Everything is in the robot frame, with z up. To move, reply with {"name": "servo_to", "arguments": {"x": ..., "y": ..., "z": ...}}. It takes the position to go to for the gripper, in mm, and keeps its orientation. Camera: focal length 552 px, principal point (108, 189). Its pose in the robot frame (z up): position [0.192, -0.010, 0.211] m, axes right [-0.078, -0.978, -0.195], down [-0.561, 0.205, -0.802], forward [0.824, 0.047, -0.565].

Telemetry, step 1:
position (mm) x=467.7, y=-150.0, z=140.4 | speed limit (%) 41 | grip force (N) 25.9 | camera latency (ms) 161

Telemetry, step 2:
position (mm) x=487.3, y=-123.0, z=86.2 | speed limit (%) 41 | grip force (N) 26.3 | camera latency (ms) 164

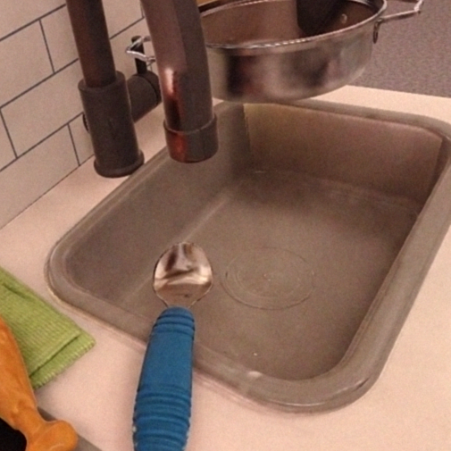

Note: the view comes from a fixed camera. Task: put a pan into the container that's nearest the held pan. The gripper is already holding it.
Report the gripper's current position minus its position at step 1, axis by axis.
x=19.6, y=27.0, z=-54.2

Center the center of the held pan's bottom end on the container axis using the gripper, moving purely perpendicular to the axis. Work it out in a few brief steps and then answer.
Now at x=487.3, y=-123.0, z=86.2
Move by x=-4.3, y=9.5, z=0.0
x: 487.3 - 4.3 = 483.0
y: -123.0 + 9.5 = -113.5
z: 86.2 + 0.0 = 86.2
=> {"name": "servo_to", "arguments": {"x": 483.0, "y": -113.5, "z": 86.2}}

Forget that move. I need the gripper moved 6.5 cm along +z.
{"name": "servo_to", "arguments": {"x": 487.3, "y": -123.0, "z": 151.2}}

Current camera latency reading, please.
164 ms
